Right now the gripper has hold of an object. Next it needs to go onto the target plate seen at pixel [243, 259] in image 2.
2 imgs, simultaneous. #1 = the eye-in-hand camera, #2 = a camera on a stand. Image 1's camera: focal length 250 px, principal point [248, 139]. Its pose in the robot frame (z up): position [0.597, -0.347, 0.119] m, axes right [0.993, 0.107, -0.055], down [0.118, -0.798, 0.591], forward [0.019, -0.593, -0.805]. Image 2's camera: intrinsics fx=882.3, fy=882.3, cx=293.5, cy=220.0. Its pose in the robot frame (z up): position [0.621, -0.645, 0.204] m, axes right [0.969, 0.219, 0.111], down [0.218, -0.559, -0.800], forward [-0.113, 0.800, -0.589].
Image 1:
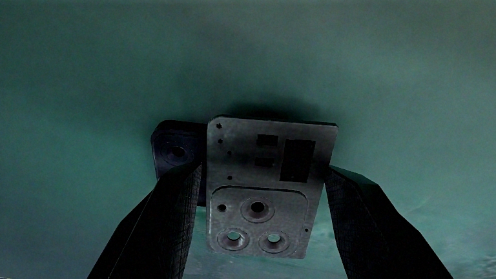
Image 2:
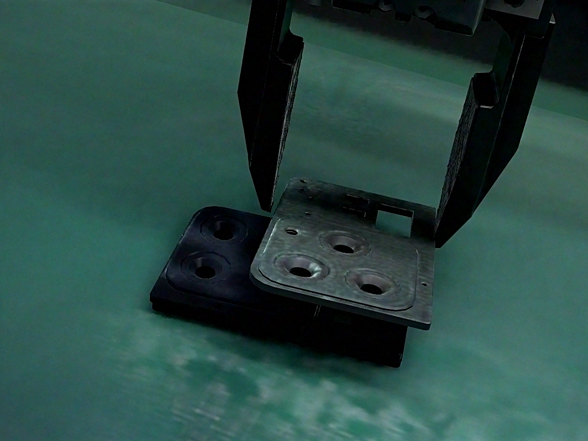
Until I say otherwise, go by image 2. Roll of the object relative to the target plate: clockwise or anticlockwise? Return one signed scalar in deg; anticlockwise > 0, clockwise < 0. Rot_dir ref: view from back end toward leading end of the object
2
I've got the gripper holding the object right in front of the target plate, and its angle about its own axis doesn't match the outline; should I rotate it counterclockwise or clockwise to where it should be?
Rotate it 2° clockwise.
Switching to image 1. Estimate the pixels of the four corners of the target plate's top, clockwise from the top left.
[147, 130], [247, 142], [238, 212], [159, 203]
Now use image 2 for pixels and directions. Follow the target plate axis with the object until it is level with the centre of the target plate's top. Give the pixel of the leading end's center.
[345, 273]
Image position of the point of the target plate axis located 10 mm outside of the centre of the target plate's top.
[245, 233]
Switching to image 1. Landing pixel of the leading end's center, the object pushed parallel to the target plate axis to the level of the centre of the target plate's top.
[263, 177]
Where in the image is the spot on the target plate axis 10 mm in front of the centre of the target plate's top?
[193, 192]
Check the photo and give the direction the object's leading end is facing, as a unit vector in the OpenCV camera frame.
[0.01, -0.44, 0.90]
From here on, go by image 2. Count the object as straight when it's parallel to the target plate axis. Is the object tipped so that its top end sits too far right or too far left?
right
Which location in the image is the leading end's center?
[350, 245]
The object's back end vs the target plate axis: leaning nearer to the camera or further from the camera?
further
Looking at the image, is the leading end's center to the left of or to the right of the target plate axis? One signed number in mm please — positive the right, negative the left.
32
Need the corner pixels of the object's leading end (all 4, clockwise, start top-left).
[290, 180], [435, 213], [429, 331], [243, 286]
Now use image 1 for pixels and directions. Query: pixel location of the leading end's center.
[262, 195]
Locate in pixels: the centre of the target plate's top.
[198, 176]
